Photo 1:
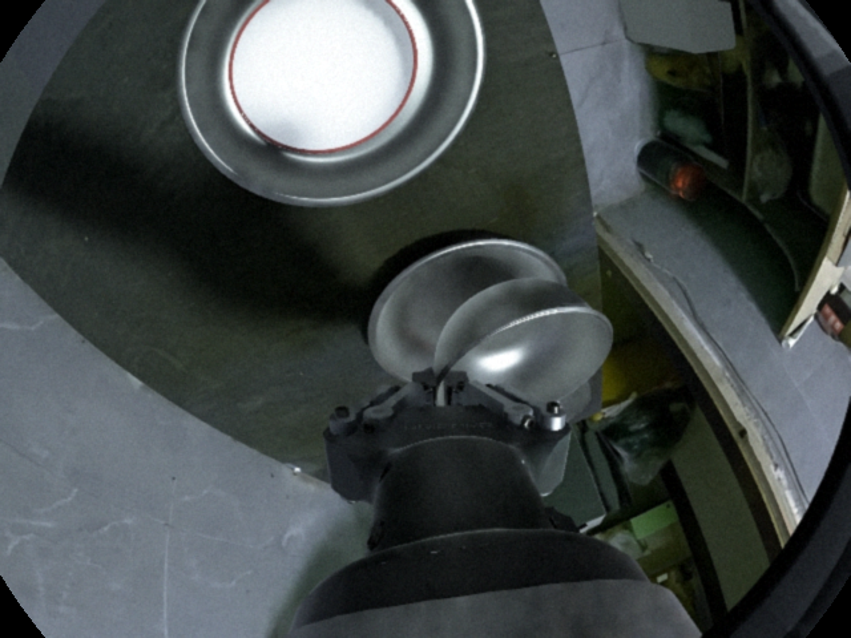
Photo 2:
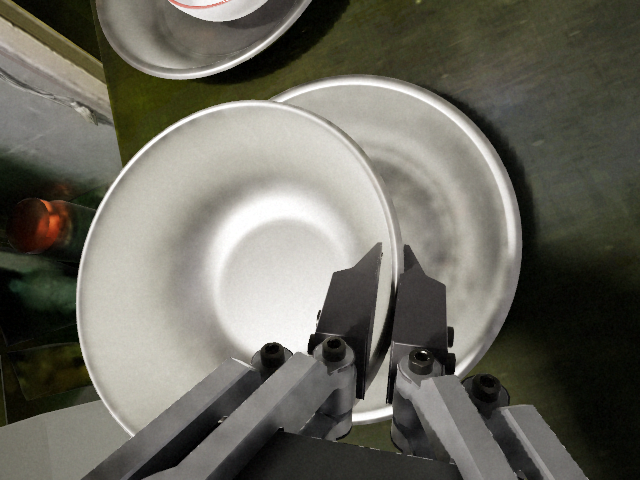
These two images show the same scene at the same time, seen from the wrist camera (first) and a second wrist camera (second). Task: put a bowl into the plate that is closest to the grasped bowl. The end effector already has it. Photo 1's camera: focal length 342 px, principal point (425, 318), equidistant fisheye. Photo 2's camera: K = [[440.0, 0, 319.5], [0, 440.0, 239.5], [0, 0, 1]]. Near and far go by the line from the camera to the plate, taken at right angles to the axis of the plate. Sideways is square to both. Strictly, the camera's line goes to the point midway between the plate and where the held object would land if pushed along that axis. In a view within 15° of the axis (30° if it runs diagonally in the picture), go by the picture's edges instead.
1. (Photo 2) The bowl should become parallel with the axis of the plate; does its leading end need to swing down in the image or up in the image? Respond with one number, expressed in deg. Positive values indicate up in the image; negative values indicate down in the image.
2.4
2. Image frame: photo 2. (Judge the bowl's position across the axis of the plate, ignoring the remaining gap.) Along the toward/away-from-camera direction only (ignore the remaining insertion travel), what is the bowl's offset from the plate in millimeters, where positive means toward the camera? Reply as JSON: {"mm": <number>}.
{"mm": -10}
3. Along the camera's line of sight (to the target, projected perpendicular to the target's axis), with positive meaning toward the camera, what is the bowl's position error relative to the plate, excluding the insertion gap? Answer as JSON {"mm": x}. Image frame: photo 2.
{"mm": -10}
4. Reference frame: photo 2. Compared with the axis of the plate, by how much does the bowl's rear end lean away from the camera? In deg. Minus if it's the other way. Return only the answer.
2.6
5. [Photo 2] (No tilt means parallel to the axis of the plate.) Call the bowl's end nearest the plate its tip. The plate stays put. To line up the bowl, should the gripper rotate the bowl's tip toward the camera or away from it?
Rotate the tip 2.6° away from the camera.
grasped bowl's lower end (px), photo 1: (502, 320)
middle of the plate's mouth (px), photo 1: (474, 331)
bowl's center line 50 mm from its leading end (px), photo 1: (527, 376)
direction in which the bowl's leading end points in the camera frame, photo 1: [-0.19, -0.72, 0.66]
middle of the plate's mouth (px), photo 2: (328, 239)
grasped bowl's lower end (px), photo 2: (280, 286)
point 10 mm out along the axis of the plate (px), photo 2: (322, 235)
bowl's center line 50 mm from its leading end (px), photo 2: (218, 270)
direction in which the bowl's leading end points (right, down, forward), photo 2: [0.34, 0.20, 0.92]
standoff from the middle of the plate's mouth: 15 mm
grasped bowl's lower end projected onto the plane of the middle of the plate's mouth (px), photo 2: (292, 287)
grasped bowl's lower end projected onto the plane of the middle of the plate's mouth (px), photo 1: (496, 306)
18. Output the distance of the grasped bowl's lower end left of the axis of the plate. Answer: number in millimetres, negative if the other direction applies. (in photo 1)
-23
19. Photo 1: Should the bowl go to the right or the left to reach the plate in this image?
The left
